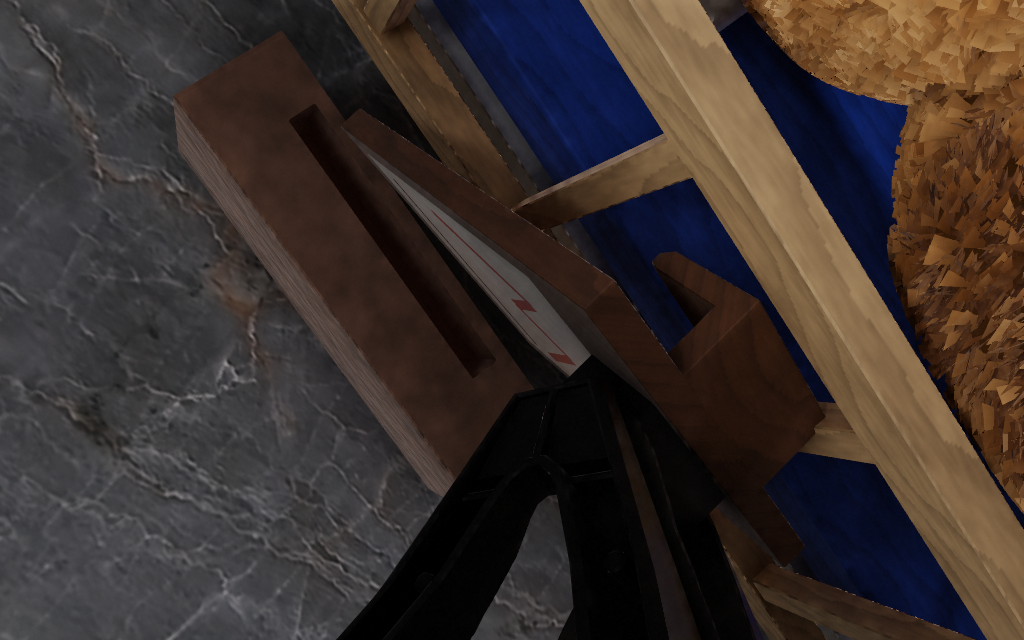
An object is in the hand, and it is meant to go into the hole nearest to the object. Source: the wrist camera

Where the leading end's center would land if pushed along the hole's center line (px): [425, 252]

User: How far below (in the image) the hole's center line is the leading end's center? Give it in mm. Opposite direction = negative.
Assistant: 1.7

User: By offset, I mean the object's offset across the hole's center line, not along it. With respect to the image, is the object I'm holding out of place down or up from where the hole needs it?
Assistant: down

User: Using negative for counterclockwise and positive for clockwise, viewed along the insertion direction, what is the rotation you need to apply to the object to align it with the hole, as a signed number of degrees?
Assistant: +11°

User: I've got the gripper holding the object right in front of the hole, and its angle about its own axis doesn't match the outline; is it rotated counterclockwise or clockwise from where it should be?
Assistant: It's rotated 11° counterclockwise from where it should be.
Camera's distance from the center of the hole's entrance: 21.9 cm
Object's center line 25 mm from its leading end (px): [512, 286]

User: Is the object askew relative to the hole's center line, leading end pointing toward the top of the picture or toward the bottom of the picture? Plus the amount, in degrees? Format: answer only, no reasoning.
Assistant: 26° up

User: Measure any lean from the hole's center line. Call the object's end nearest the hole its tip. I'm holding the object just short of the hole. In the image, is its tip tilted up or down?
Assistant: Up
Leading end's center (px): [454, 239]

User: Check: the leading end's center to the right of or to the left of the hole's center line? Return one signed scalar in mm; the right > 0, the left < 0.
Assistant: 7.0

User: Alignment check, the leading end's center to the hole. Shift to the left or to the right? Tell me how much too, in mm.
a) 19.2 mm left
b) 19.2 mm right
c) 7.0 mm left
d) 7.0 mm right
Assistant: c

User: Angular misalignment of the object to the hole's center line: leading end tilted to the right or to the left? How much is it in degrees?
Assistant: 12° left

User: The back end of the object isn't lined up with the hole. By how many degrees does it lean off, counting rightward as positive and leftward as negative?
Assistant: +12°
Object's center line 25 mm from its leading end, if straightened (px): [490, 223]
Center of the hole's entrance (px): [395, 244]
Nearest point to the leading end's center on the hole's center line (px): [421, 229]
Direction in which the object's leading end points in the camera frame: [-0.48, -0.41, 0.78]

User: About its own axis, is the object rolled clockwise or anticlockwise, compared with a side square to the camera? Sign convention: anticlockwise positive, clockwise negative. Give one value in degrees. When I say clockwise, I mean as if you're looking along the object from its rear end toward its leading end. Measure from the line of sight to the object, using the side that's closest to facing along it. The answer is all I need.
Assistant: -9
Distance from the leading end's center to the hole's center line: 7.2 mm
